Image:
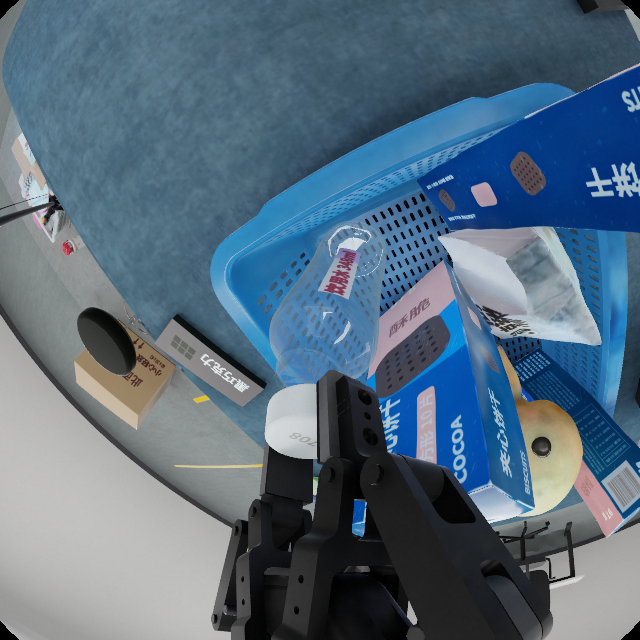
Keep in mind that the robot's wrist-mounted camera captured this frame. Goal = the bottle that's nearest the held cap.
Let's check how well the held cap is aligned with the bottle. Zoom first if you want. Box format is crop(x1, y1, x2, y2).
crop(240, 330, 380, 470)
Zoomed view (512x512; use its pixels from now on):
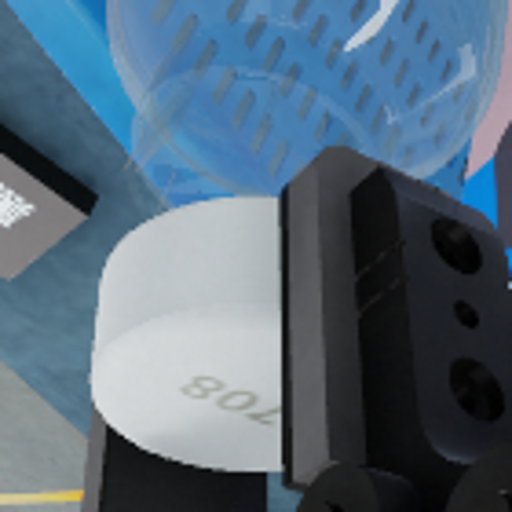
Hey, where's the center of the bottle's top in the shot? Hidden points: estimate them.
(238, 211)
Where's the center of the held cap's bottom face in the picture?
(254, 286)
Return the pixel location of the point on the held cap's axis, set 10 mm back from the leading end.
(254, 357)
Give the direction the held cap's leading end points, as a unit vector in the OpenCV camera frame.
[-0.02, -0.62, 0.79]
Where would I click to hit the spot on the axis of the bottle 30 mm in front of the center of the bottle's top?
(165, 410)
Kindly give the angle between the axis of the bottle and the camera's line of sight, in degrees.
50
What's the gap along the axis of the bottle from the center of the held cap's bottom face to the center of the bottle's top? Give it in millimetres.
10 mm
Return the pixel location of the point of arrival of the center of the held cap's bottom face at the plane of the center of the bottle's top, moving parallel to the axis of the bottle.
(275, 223)
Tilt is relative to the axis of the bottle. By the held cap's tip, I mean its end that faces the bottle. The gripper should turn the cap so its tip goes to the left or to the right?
So the tip goes to the right.
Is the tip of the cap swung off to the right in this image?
No.
